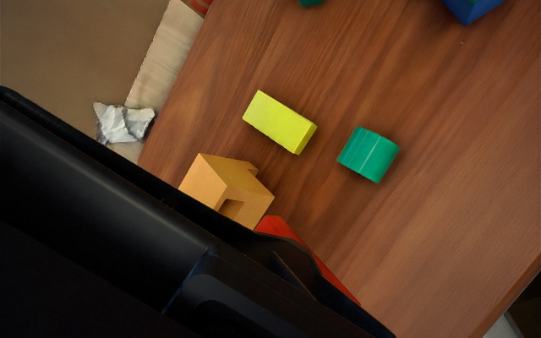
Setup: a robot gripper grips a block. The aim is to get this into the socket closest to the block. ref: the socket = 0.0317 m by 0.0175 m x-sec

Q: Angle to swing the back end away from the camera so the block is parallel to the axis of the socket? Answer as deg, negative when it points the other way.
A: -6
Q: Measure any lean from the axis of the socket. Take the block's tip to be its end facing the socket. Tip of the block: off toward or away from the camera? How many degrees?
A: Toward, 6°
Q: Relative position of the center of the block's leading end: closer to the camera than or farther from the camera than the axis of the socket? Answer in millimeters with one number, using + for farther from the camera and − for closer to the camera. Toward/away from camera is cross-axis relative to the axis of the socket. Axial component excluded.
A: -8.6
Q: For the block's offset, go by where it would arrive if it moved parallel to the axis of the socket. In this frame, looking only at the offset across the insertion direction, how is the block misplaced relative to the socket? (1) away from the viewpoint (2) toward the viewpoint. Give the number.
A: 2
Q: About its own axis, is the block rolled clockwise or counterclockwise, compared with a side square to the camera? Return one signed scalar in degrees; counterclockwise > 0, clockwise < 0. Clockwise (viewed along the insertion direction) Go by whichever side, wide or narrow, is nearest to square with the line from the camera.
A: 29
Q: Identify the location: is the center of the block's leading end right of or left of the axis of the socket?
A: right
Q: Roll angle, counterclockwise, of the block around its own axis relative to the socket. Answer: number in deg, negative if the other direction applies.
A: 1
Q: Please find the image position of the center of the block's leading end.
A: [258, 233]
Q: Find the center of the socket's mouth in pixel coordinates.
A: [223, 219]
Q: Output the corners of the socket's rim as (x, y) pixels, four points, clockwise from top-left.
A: [225, 198], [245, 201], [221, 238], [201, 237]
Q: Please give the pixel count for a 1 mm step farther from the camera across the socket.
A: 0.9
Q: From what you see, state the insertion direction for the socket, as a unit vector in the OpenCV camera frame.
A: [-0.58, -0.52, 0.63]
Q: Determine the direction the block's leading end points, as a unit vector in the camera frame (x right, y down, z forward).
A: [-0.60, -0.58, 0.55]
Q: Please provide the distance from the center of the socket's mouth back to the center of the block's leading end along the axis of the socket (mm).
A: 30.3
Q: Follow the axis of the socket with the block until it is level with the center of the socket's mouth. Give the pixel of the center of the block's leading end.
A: [232, 201]
